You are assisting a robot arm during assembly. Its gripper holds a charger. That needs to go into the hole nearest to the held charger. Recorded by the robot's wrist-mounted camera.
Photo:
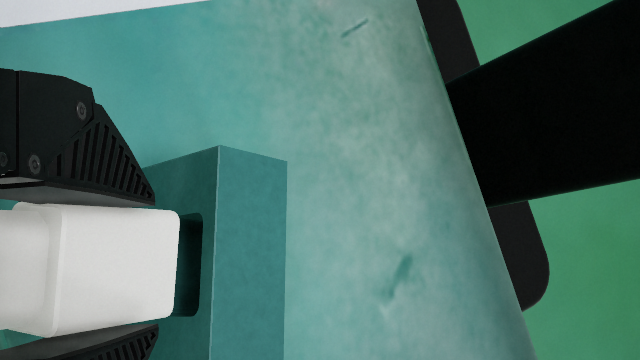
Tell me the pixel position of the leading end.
(152, 261)
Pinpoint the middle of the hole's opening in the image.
(181, 264)
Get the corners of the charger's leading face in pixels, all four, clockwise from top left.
(131, 207), (182, 211), (174, 318), (123, 310)
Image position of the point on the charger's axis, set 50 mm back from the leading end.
(37, 267)
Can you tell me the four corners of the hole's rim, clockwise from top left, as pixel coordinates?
(166, 218), (203, 211), (198, 316), (160, 316)
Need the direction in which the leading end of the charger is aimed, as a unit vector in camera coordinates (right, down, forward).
[0.45, 0.08, 0.89]
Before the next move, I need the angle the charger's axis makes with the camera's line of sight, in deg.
42 deg
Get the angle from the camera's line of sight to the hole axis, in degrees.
57 deg
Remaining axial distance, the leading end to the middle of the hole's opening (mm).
19.9 mm
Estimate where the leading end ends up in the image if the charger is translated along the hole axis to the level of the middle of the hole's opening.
(197, 264)
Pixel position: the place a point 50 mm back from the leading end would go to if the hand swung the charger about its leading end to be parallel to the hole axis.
(12, 251)
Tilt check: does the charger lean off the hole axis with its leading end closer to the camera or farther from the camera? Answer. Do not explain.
Farther
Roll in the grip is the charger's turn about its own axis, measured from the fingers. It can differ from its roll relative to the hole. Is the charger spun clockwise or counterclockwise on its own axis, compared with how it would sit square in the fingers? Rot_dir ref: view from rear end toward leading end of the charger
Clockwise
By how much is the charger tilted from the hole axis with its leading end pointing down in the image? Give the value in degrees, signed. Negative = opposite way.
-5
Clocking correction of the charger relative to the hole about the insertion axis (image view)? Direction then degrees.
CCW 8 deg
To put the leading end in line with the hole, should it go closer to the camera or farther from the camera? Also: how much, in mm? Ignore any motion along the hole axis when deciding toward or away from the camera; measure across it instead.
Farther, 10.9 mm
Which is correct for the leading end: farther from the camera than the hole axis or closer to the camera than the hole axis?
Closer
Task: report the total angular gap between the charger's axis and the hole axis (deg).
18 deg
